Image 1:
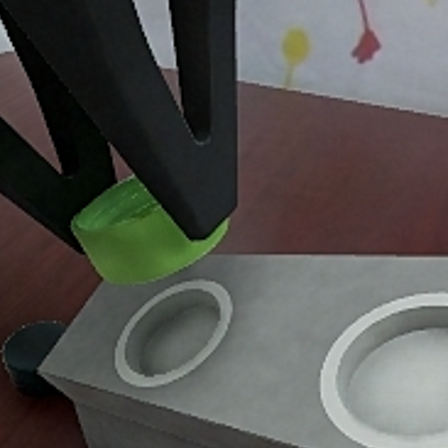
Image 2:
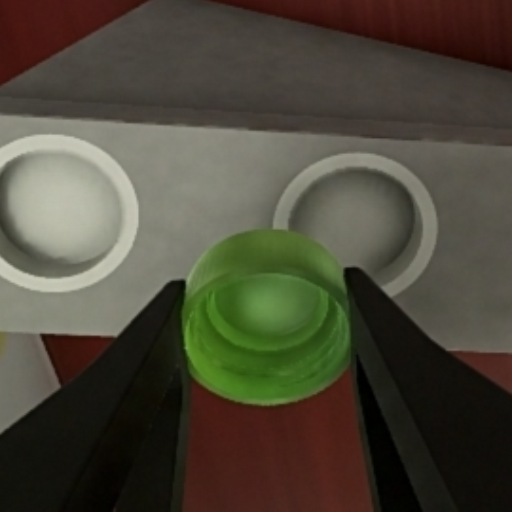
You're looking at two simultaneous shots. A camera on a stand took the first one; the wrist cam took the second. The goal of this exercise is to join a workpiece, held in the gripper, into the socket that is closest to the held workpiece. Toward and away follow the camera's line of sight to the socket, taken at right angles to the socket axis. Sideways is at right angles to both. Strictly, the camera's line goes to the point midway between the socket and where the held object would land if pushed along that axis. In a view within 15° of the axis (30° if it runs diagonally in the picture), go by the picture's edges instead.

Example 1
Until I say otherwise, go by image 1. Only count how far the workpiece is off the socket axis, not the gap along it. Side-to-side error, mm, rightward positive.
12 mm
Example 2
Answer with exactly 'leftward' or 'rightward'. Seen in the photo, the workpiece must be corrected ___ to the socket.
leftward
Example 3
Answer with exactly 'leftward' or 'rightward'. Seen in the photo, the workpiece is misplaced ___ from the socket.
rightward
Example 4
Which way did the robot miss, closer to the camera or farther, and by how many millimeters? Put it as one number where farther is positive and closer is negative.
-18 mm
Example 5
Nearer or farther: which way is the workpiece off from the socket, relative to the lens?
Nearer
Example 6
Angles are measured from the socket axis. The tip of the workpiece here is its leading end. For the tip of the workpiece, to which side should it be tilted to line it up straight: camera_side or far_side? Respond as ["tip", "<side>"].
["tip", "far_side"]
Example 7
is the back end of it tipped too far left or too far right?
right
